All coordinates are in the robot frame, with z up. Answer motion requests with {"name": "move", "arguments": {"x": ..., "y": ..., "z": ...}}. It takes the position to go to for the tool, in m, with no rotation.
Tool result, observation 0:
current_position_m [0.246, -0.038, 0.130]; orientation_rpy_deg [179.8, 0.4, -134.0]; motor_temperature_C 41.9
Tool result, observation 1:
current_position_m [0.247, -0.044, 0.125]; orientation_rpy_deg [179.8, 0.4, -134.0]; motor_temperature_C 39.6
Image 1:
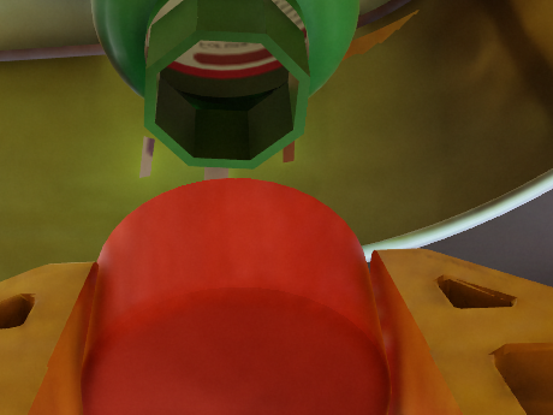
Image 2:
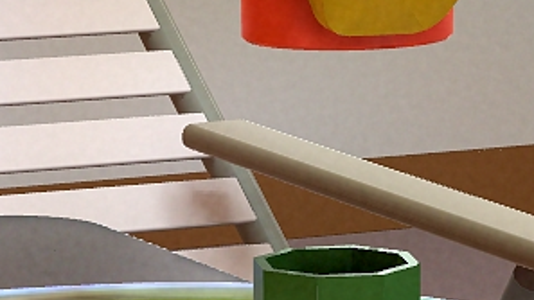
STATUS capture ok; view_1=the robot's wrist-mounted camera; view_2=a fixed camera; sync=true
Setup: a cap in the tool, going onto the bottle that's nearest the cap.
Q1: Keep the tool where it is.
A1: {"name": "move", "arguments": {"x": 0.247, "y": -0.044, "z": 0.125}}
